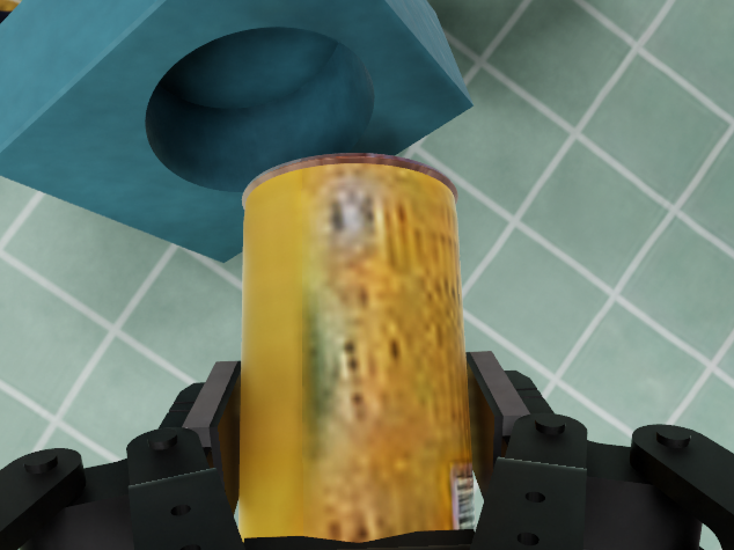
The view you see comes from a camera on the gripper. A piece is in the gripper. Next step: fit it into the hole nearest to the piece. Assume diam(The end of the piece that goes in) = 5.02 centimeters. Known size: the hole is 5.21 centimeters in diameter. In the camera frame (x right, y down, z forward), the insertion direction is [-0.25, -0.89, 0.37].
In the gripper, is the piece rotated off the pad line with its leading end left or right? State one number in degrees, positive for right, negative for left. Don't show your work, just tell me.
+1
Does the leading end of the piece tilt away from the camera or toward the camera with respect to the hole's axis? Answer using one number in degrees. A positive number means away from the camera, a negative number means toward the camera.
-10
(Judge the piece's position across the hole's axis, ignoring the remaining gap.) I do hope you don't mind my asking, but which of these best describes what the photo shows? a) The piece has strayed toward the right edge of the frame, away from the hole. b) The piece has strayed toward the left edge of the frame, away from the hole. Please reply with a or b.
a
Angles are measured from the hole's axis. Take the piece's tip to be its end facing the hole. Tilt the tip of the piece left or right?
Left
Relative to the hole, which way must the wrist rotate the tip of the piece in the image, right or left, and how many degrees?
Left, 14 degrees
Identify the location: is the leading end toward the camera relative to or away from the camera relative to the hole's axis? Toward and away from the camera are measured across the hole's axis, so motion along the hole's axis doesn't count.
Away
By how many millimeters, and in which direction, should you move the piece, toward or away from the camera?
12.8 mm toward the camera
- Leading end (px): (350,200)
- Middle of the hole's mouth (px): (264,121)
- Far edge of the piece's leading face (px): (359,236)
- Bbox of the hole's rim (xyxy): [146, 27, 374, 192]
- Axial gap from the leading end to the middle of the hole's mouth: 18.0 mm
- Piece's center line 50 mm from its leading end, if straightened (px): (409,398)
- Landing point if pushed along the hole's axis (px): (331,140)
